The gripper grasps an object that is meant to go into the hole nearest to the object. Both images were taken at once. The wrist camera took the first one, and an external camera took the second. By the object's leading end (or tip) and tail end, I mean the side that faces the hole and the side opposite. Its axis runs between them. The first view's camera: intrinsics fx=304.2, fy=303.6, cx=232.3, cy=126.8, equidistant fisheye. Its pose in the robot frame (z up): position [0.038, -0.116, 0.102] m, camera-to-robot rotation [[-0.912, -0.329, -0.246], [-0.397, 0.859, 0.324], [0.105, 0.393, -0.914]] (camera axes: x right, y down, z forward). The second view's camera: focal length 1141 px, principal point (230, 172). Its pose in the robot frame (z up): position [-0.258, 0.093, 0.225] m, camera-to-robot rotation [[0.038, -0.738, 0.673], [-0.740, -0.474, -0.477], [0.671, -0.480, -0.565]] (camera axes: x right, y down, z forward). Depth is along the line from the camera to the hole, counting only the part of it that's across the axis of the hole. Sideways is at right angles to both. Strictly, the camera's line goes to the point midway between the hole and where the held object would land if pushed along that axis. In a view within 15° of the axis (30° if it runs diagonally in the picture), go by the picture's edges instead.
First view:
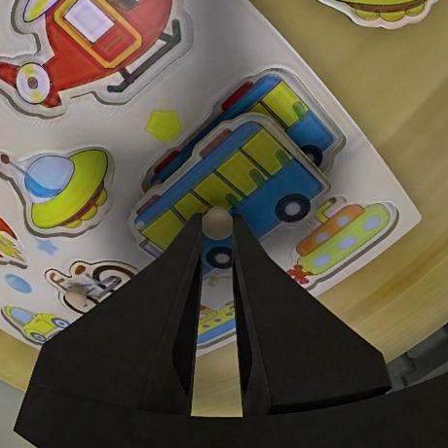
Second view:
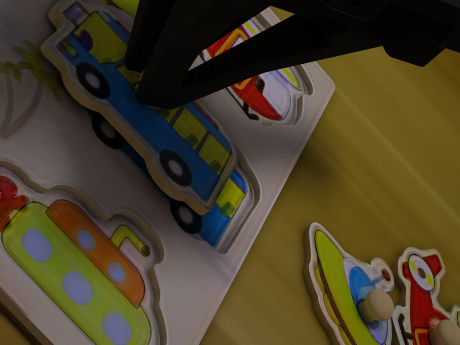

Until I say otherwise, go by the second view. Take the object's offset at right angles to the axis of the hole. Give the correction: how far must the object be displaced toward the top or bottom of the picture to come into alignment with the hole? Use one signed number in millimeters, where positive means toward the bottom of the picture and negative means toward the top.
+14 mm
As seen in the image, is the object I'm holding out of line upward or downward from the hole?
upward
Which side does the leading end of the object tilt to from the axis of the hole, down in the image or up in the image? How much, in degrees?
down, 2 degrees
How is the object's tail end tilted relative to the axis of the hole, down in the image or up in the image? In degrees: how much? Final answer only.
up, 2 degrees
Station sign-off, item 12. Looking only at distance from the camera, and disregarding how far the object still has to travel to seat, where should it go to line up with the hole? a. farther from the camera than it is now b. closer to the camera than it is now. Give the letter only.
a
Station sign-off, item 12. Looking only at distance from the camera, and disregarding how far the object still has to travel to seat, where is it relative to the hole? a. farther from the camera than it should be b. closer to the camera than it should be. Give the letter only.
b
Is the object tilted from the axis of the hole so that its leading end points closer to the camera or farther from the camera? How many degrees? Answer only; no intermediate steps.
closer, 7 degrees
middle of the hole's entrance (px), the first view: (237, 175)
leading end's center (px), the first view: (219, 212)
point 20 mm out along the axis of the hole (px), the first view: (245, 208)
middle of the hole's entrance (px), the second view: (164, 134)
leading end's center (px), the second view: (135, 101)
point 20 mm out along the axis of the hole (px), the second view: (204, 103)
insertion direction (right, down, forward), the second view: [-0.67, 0.48, 0.56]
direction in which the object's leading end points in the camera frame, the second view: [-0.69, 0.55, 0.47]
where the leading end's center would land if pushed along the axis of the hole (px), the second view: (127, 107)
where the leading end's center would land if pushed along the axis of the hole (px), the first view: (218, 205)
